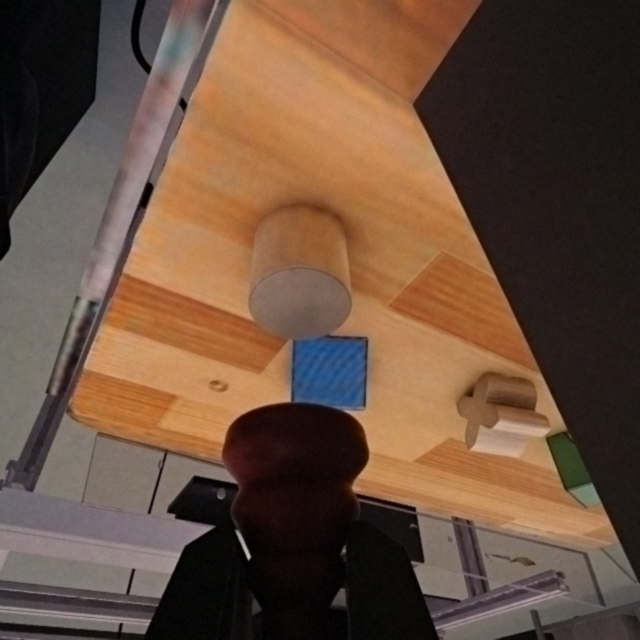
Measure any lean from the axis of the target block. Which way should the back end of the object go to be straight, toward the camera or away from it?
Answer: Toward the camera, by 9°.
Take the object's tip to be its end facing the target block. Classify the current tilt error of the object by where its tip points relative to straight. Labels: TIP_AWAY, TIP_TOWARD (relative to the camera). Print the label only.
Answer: TIP_TOWARD
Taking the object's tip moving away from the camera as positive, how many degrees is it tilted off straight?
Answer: -9°
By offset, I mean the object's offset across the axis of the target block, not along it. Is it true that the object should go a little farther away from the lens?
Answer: No
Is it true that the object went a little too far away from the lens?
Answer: Yes
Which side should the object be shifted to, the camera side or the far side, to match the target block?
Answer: The camera side, 7.0 mm.
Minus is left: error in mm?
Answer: -0.9 mm
